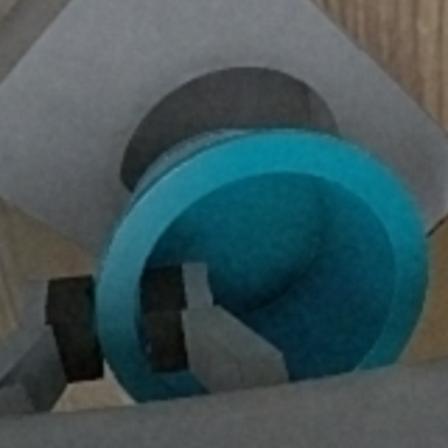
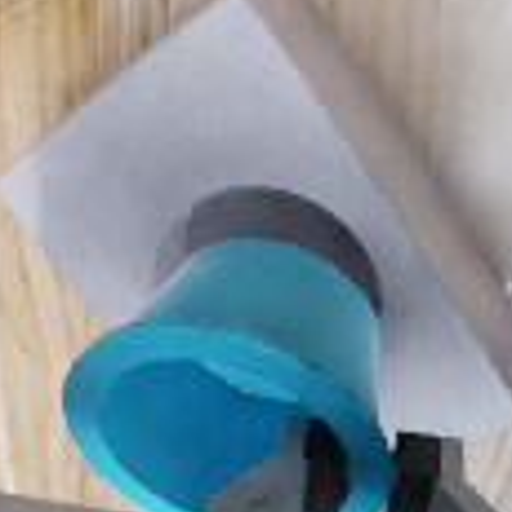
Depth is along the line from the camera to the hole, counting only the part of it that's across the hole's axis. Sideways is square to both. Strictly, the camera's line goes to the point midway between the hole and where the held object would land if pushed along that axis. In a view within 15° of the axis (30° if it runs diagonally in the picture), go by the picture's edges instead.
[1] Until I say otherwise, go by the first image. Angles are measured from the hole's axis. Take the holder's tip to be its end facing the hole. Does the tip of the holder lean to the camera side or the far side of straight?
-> It leans to the far side, by 13°.
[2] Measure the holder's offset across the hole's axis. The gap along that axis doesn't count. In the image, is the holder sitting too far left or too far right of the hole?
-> Left
